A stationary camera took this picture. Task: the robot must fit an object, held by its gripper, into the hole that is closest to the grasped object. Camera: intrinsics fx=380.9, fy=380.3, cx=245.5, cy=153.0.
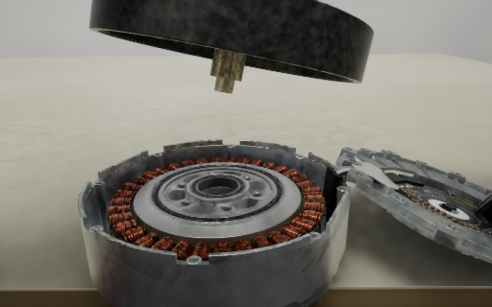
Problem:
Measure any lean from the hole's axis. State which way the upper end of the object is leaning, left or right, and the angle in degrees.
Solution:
Right, 12 degrees
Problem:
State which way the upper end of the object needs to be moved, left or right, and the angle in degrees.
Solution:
Left, 12 degrees
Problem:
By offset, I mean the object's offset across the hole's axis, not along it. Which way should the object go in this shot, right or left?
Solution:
It should go left.
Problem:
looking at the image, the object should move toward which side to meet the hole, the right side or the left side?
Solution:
the left side
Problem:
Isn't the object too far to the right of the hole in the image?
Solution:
Yes
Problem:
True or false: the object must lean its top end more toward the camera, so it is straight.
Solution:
True
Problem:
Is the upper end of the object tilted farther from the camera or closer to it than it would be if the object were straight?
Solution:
farther
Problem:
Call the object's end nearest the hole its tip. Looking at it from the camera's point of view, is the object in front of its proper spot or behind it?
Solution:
front
